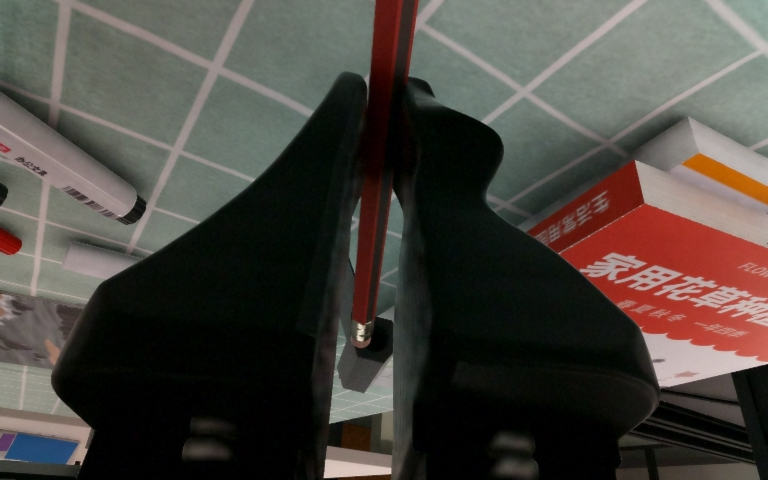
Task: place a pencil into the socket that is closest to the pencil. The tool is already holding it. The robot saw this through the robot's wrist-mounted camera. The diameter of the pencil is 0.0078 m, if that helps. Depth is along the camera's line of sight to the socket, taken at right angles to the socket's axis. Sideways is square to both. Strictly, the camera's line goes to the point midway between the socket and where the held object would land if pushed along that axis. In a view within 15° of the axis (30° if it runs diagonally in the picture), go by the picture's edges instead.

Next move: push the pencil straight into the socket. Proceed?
Not yet. Tilt the pencil's tail end 9° right and 7° closer to the camera, pivoting on its leading end. Move the pencil 0.4 cm right and 0.5 cm farther from the camera. Then push it straight in.
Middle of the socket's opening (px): (375, 338)
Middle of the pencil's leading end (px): (360, 340)
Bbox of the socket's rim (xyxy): [361, 324, 389, 352]
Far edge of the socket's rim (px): (381, 326)
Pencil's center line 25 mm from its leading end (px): (364, 301)
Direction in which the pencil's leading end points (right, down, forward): [-0.09, 0.63, 0.77]
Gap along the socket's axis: 0.6 cm
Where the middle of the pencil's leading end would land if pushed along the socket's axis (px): (358, 345)
